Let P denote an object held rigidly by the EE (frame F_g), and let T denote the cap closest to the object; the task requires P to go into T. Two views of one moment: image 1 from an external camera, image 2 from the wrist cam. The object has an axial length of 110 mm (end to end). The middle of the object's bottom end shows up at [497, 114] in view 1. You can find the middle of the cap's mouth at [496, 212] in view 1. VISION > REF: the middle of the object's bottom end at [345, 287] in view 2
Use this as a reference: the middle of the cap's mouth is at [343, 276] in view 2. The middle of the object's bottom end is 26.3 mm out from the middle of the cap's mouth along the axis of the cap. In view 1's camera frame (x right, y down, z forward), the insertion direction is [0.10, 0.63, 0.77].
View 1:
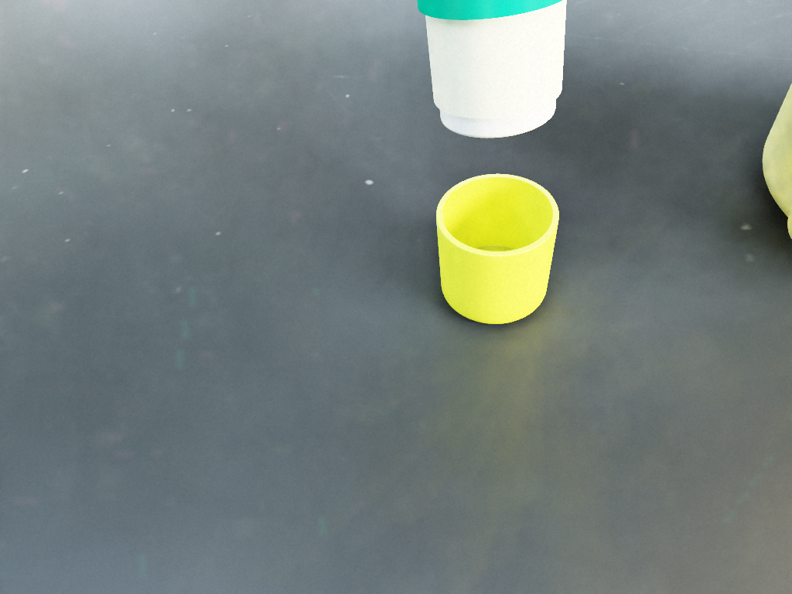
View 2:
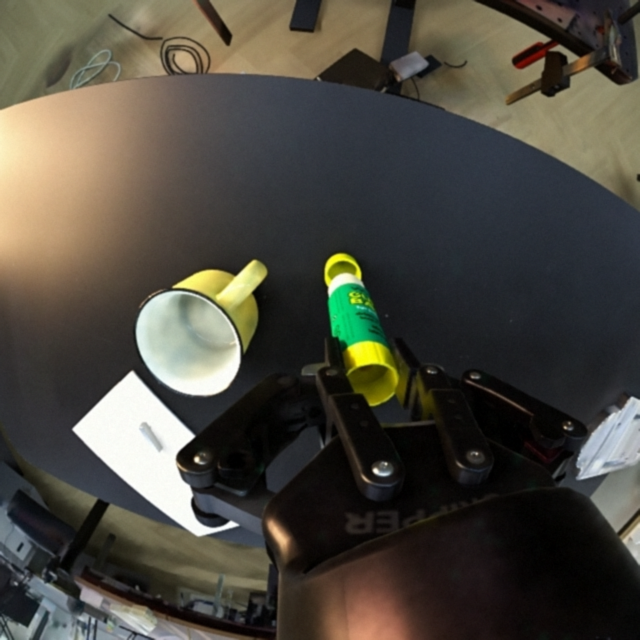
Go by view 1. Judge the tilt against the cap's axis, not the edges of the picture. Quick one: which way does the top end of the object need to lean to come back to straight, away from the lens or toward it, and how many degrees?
Toward the lens, 9.6°
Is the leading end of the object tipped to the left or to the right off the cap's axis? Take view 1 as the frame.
right
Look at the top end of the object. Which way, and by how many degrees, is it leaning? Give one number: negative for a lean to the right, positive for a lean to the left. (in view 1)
+3.7°
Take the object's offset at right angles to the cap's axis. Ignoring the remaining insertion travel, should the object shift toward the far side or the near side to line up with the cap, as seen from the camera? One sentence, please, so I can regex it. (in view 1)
It should shift toward the near side.
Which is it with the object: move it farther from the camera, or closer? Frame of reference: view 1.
Move it closer to the camera, 3 mm.
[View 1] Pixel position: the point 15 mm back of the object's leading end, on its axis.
[495, 42]
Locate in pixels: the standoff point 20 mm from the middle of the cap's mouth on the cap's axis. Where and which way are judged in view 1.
[500, 145]
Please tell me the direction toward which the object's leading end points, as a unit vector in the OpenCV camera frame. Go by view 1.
[0.14, 0.75, 0.64]
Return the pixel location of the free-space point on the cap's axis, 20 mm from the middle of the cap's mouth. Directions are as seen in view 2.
[344, 282]
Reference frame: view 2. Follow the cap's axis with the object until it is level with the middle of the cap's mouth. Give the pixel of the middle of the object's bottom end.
[344, 279]
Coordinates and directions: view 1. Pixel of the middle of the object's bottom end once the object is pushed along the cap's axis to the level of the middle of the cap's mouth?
[493, 204]
